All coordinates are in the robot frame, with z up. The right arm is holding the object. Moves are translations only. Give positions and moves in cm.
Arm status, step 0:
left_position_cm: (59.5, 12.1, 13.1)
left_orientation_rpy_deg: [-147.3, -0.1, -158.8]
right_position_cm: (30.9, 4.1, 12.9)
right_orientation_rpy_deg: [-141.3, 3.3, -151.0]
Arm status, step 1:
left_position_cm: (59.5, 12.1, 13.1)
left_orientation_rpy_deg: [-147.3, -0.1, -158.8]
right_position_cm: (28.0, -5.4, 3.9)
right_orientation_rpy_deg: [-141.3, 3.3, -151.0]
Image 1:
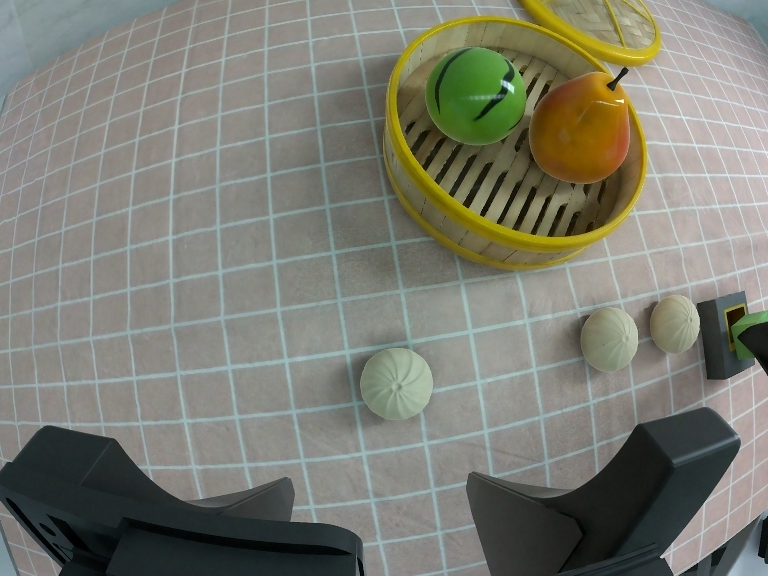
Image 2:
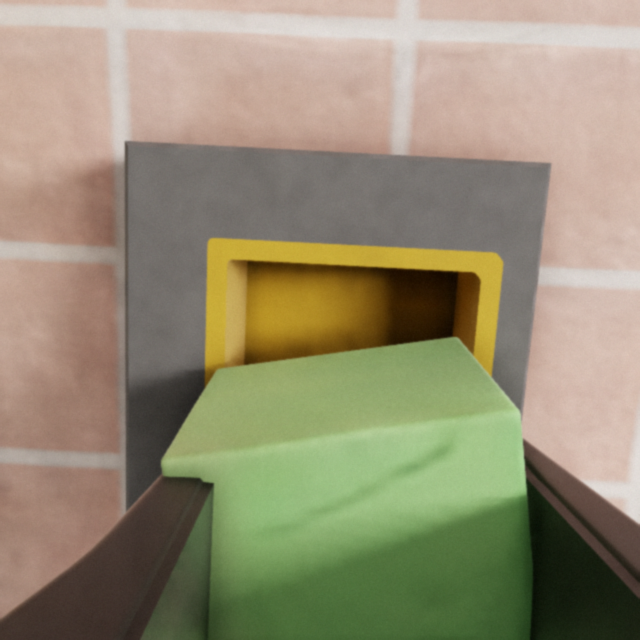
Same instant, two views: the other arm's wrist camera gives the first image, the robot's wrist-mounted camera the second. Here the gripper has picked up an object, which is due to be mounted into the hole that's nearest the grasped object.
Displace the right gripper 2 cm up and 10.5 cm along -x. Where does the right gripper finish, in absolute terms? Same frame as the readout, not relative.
(17.5, -5.4, 5.9)
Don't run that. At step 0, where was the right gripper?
(30.9, 4.1, 12.9)
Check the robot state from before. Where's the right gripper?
(28.0, -5.4, 3.9)
